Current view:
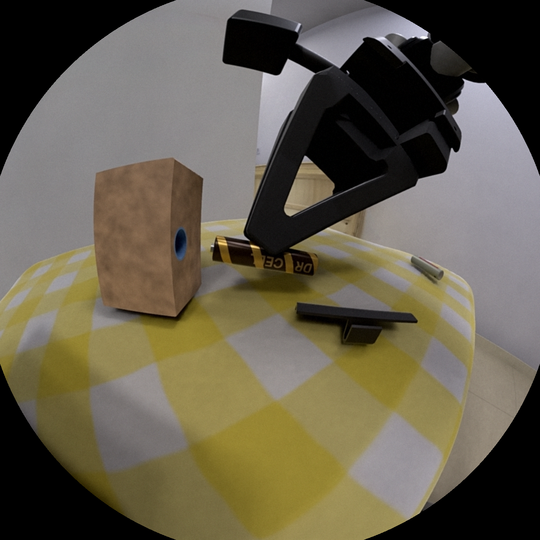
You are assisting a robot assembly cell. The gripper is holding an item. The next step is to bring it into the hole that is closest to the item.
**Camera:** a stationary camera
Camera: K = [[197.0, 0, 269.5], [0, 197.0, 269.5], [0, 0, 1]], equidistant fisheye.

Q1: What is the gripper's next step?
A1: Swing the item's rear end 7 deg up in the image and 11 deg toward the camera, pivoting on its leading end. Move the item 1.2 mm up in the image and 1.0 mm toward the camera. Then slide it straight in.
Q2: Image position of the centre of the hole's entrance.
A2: [181, 243]
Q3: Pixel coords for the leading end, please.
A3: [210, 247]
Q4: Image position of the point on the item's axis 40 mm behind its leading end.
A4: [304, 263]
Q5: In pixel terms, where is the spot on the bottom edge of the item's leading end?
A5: [209, 260]
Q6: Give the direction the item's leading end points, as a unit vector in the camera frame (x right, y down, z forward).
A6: [-0.95, -0.15, -0.26]
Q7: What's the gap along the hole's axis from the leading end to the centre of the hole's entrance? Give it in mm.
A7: 12.6 mm
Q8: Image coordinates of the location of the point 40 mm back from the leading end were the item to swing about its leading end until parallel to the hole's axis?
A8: [311, 252]
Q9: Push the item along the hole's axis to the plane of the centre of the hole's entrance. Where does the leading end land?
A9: [181, 246]
